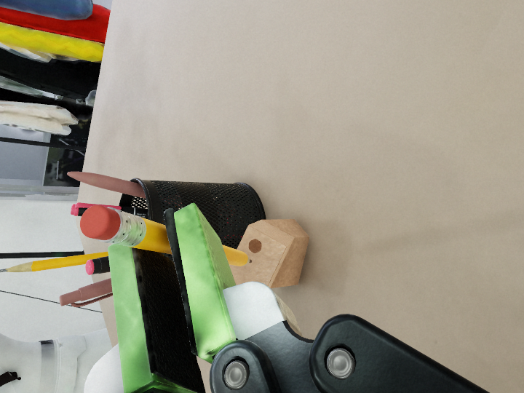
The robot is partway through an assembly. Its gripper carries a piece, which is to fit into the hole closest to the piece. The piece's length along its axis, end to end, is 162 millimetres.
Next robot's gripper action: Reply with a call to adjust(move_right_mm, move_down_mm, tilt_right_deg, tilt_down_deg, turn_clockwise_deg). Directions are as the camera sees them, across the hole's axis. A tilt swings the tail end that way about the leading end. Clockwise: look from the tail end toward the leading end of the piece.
adjust(1.6, -7.9, 0, 12, 0)
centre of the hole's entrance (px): x=255, y=246
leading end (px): x=250, y=261
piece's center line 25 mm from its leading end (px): x=241, y=258
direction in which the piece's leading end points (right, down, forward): [0.21, 0.35, 0.91]
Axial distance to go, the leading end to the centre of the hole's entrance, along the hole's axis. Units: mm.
Hard to tell when looking along the axis: roughly 0 to 25 mm. A side view would settle it.
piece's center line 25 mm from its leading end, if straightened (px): x=240, y=269
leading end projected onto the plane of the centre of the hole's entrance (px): x=252, y=259
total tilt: 12°
